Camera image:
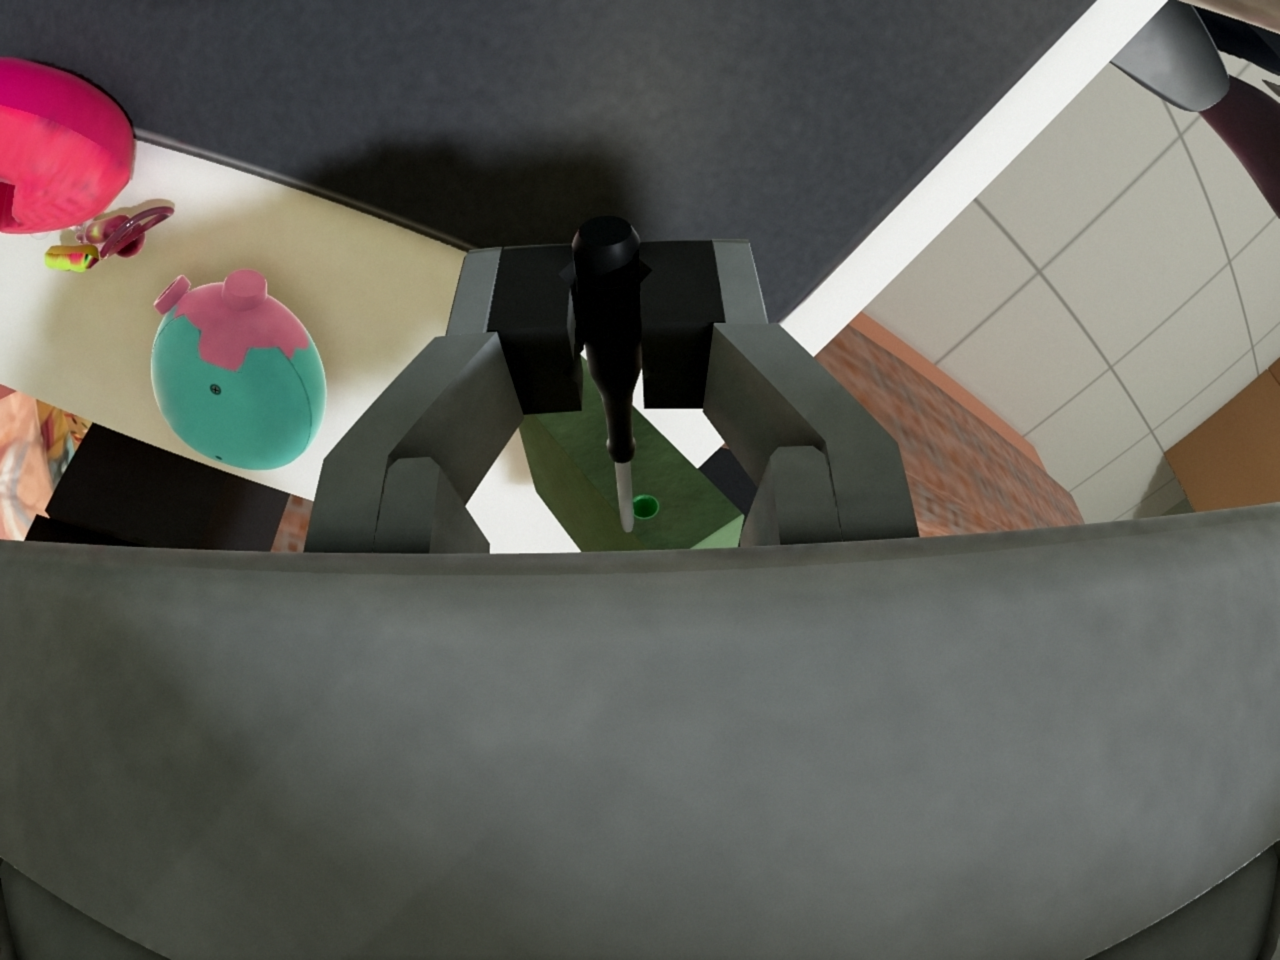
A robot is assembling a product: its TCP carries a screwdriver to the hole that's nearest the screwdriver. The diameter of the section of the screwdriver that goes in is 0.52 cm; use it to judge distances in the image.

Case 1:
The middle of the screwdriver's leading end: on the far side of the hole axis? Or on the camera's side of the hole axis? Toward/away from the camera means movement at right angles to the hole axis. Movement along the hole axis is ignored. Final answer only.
camera's side
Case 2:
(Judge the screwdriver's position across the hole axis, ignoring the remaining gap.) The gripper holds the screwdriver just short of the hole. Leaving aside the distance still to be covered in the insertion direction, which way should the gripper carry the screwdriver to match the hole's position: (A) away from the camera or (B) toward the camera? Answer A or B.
A
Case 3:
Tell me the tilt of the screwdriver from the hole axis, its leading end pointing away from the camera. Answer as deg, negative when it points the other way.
8
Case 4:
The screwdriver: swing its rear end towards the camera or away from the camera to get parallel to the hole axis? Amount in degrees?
away, 8°
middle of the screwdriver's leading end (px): [628, 530]
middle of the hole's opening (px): [644, 506]
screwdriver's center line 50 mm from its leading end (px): [618, 408]
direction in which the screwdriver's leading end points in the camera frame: [0.02, 0.50, 0.86]
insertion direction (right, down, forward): [0.02, 0.61, 0.79]
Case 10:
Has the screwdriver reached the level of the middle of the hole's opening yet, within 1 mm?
yes
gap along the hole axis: 0.1 mm
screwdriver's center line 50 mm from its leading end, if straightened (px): [617, 381]
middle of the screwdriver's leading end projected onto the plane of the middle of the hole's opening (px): [628, 531]
